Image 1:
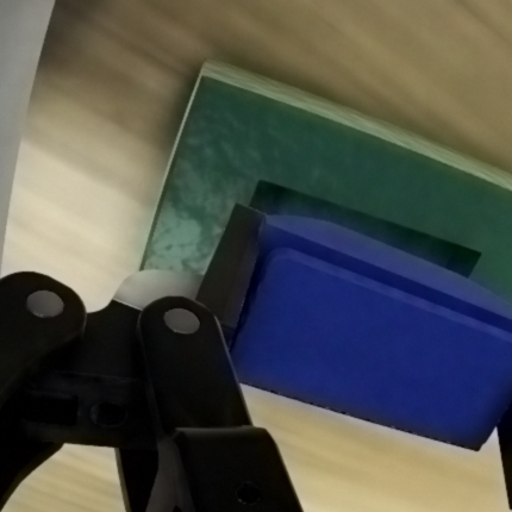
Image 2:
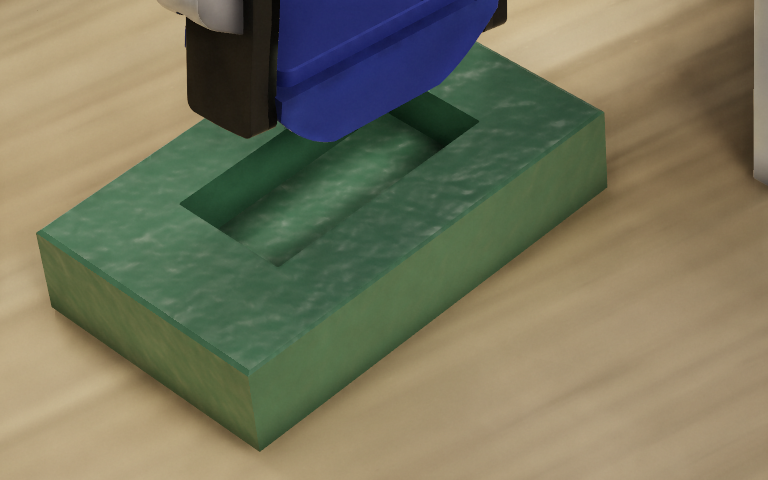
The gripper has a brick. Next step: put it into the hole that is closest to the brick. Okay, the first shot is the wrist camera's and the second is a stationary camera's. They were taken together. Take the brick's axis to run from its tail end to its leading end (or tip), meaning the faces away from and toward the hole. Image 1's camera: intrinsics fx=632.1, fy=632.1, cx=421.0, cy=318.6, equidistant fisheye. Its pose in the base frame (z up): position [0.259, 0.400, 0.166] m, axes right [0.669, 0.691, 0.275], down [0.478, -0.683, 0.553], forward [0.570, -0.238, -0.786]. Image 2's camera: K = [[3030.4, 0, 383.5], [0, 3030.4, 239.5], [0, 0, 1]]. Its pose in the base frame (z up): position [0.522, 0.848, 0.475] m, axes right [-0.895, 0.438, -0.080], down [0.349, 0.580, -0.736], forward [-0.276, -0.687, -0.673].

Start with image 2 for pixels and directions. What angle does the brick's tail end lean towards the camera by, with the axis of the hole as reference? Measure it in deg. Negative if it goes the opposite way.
2
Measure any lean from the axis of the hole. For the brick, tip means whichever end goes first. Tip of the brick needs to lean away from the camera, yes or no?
No
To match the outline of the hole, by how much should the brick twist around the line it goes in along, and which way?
Anticlockwise, 3°.
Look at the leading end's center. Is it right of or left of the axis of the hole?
right
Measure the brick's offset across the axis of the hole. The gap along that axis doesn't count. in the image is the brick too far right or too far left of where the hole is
too far right
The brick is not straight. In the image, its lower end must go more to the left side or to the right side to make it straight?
right
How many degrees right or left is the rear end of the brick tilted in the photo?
8° right.
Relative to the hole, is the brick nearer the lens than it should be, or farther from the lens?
Nearer
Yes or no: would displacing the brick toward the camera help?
No
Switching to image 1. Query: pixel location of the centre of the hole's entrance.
(353, 271)
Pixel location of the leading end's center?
(368, 312)
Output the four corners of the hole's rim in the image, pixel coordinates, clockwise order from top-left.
(259, 179), (482, 253), (429, 346), (217, 292)
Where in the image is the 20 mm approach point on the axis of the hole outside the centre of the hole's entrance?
(369, 312)
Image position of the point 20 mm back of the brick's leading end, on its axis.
(385, 354)
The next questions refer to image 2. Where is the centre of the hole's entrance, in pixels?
(330, 162)
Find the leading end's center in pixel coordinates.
(339, 74)
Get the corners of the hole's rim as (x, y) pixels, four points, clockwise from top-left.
(178, 203), (379, 63), (480, 121), (277, 267)
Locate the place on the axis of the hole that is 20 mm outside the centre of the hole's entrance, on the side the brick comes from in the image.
(322, 94)
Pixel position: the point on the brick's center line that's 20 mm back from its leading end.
(344, 4)
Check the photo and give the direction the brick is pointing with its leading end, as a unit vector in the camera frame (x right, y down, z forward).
[-0.07, 0.73, 0.68]
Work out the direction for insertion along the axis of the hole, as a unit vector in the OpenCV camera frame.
[0.08, 0.74, 0.67]
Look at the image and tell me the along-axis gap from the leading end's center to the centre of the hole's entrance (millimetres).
26 mm
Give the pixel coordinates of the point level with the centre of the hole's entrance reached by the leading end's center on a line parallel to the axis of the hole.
(349, 161)
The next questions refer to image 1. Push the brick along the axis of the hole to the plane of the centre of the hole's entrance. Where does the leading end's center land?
(348, 258)
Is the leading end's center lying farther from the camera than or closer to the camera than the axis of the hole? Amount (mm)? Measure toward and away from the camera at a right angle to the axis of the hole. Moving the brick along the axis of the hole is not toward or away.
closer, 4 mm
